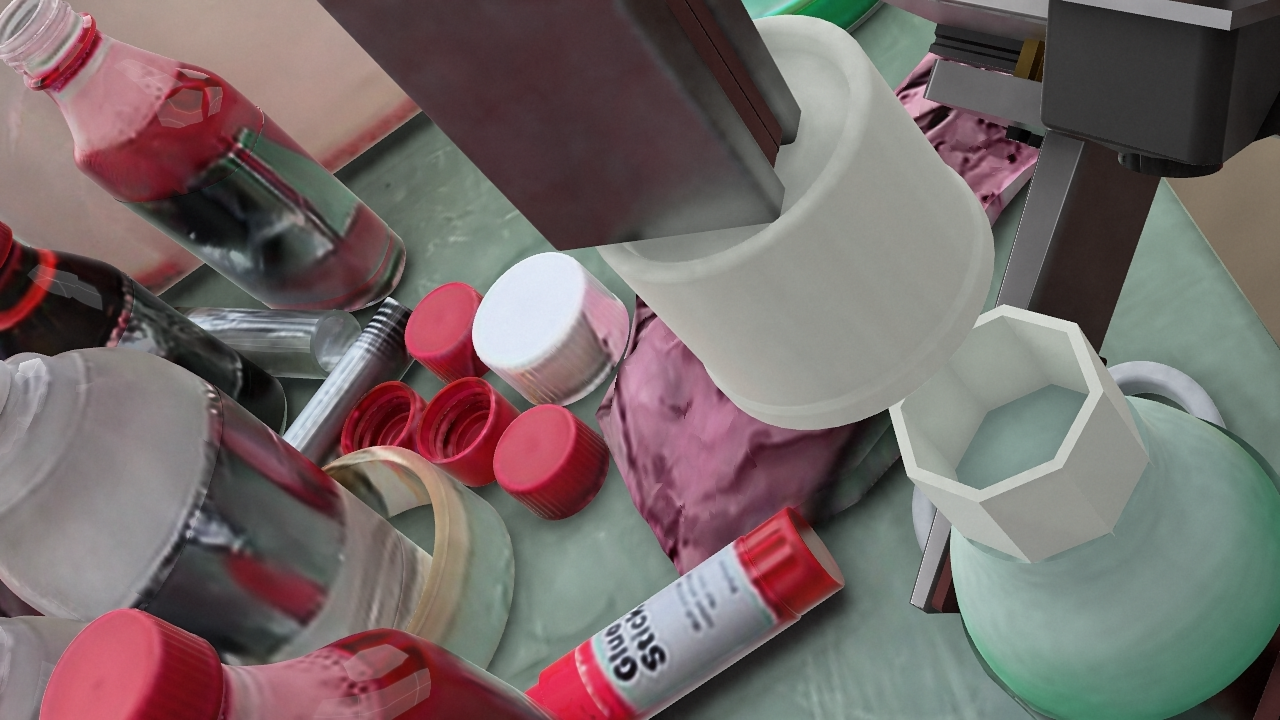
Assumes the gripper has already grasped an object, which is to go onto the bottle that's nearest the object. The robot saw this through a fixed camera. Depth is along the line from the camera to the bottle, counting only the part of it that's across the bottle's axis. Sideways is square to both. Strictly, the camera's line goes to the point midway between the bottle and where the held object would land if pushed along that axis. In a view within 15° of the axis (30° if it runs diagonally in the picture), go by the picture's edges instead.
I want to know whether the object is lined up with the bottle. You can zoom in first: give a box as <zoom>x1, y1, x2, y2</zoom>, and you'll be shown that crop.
<zoom>620, 70, 1270, 720</zoom>
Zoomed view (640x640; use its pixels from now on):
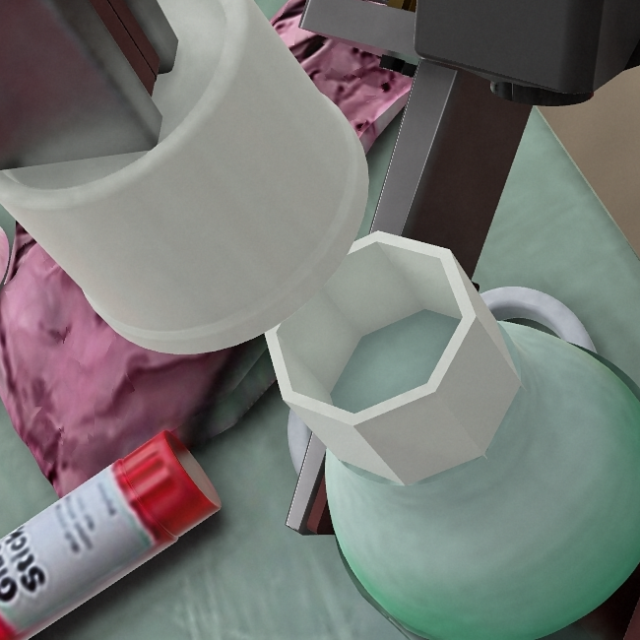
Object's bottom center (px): (227, 225)
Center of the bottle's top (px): (365, 325)
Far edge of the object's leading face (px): (164, 144)
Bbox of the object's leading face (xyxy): [94, 99, 373, 360]
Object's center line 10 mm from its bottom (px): (181, 169)
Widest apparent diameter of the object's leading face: 311 px
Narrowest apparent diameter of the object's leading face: 221 px
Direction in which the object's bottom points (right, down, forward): [0.54, 0.51, 0.67]
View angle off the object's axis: 44°
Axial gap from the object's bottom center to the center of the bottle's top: 32 mm
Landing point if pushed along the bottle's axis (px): (347, 369)
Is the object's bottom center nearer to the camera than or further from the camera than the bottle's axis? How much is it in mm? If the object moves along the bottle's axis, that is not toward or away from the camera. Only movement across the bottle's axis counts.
Nearer, 3 mm
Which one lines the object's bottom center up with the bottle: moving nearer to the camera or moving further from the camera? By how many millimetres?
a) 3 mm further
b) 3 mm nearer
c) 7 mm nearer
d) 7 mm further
a
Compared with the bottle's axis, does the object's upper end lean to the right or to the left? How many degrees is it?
0°
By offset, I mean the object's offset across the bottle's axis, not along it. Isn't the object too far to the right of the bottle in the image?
No
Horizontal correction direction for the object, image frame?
right
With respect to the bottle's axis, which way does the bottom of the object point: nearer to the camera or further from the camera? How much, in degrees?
Nearer, 1°
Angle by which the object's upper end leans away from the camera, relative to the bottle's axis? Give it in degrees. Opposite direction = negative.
+1
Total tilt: 1°
